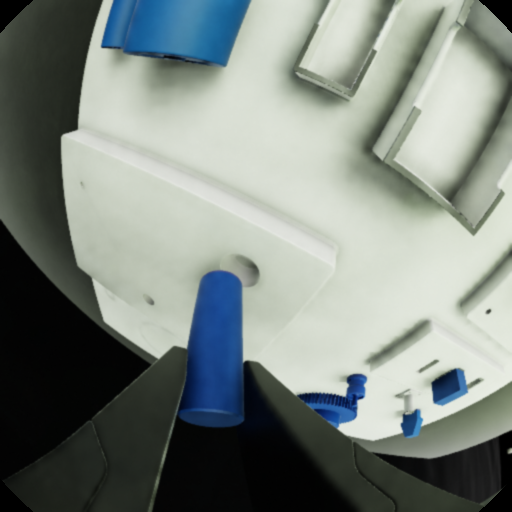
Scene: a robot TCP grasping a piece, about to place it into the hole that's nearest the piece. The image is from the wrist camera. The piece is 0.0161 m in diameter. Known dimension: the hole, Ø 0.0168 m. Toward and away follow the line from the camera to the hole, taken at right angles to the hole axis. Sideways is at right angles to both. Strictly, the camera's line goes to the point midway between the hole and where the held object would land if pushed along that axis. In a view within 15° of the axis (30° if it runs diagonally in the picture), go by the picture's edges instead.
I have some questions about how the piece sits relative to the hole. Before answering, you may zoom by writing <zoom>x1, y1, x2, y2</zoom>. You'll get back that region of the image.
<zoom>50, 200, 330, 480</zoom>
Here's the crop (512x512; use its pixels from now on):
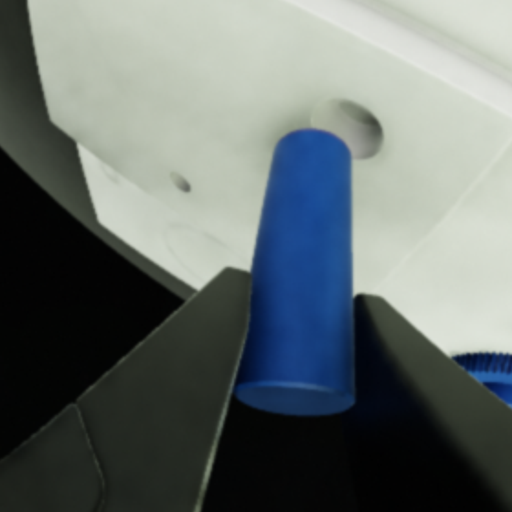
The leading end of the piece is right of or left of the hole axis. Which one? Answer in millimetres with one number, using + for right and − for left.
-3.2
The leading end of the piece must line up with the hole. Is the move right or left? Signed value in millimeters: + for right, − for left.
3.2
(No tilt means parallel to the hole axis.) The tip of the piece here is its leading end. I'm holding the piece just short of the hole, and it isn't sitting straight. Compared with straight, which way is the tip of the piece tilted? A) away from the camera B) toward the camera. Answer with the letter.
A
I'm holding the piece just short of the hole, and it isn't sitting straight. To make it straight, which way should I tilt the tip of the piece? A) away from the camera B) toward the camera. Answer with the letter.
B
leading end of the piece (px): (312,158)
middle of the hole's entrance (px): (346,131)
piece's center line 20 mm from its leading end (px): (304,236)
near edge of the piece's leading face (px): (326,129)
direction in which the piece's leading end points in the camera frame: [-0.05, -0.57, 0.82]
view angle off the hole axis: 44°
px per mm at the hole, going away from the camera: 3.2
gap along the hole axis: 11.3 mm
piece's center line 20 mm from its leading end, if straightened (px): (266,231)
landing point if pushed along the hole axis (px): (333,125)
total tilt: 20°
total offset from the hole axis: 3.3 mm
